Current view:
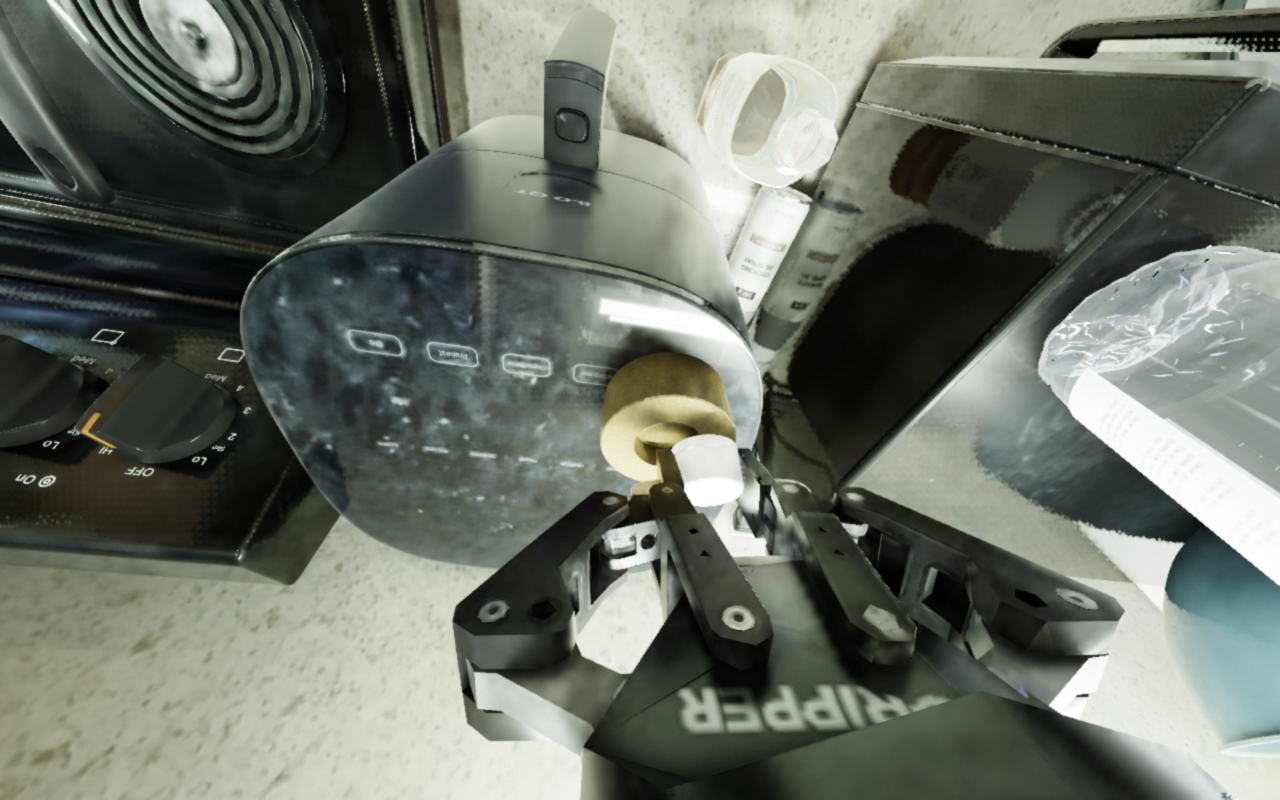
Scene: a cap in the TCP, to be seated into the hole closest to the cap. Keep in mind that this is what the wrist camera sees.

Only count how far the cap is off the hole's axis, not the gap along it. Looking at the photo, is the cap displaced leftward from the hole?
No
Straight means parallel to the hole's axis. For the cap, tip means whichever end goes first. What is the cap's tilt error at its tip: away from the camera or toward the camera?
The tip is off by 10° toward the camera.
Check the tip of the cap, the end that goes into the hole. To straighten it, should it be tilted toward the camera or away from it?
Away from it
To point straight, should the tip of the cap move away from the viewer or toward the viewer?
away
